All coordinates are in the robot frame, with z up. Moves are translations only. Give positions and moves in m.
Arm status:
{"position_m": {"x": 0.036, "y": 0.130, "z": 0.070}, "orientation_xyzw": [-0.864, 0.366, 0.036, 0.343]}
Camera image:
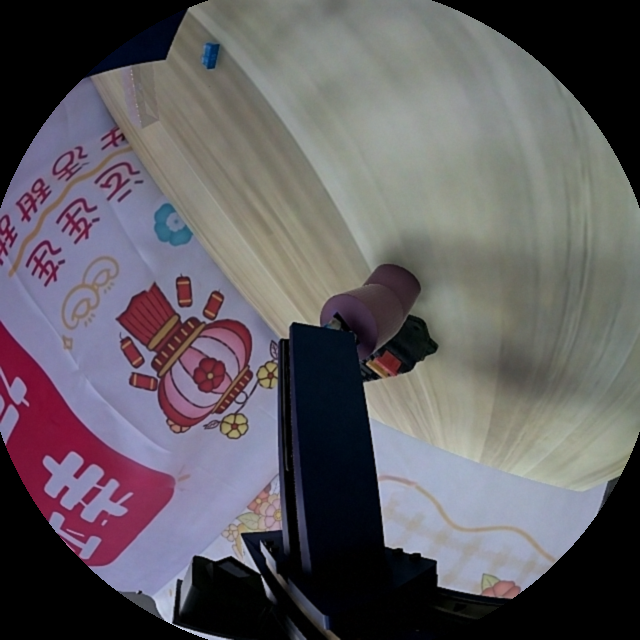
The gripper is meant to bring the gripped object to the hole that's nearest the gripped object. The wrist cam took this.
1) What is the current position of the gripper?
{"x": 0.036, "y": 0.130, "z": 0.070}
